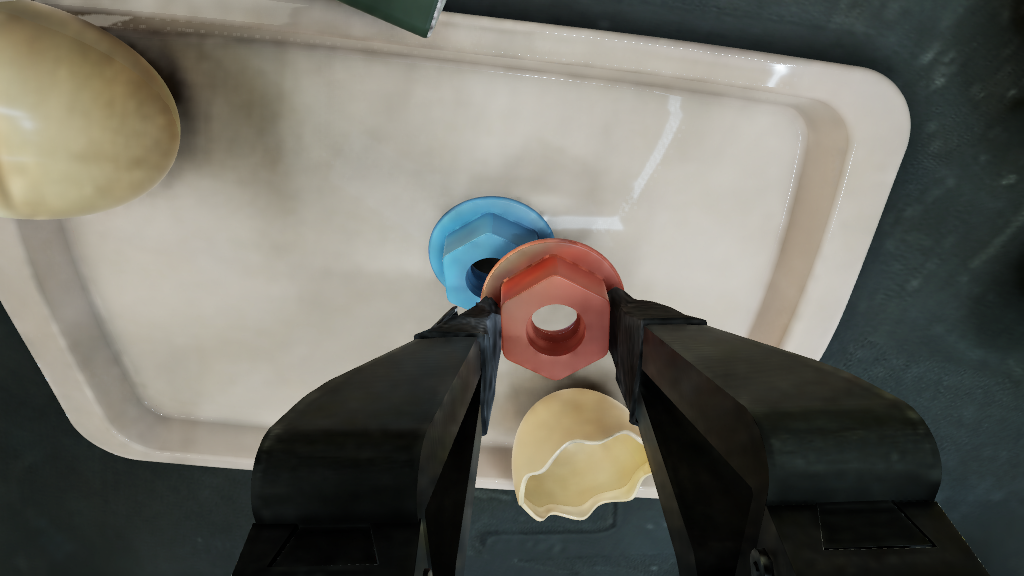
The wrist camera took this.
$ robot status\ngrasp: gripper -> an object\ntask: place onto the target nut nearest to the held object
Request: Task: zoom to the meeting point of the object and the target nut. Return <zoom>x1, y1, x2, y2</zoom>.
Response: <zoom>370, 120, 710, 460</zoom>
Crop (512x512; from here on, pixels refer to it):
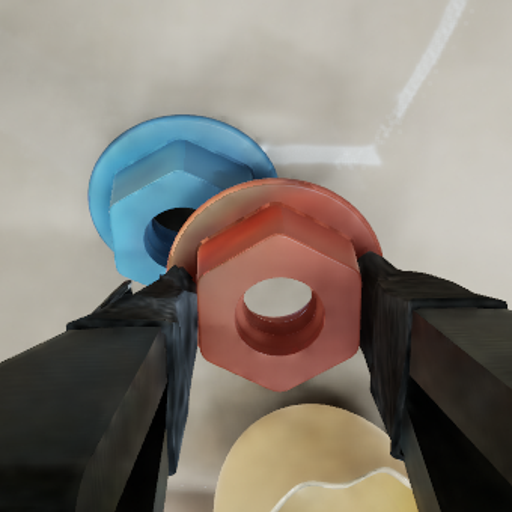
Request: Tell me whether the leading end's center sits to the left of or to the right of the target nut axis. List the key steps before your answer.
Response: Leading end at (274, 276), target nut at (182, 240)
Gap along the axis ≈ 10.3 mm
Pushed straight on, it lands at (271, 239)
Its miss has a component of 89.2 px to the right
Scale that way ≈ 5.97 px/mm
Offset = 89.2 / 5.97 = 14.9 mm
Answer: Right
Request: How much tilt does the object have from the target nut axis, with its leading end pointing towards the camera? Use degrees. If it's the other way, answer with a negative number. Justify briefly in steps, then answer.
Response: Leading end at (274, 276)
10 mm back along its center line: (278, 307)
If it were straight, that would be at (278, 316)
The difference has a component of 9.1 px nearer to the camera
At about 5.16 px/mm, that's 9.1 / 5.16 = 1.8 mm
Its back end leans asin(1.8 / 10) = 10° that way, so its leading end points further from the camera
Answer: -10
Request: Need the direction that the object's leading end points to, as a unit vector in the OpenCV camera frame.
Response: [0.00, -0.43, 0.90]
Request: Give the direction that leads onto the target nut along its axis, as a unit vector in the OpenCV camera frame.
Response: [0.00, -0.59, 0.81]
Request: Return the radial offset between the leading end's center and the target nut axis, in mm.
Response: 15.0
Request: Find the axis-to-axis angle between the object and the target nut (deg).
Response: 10
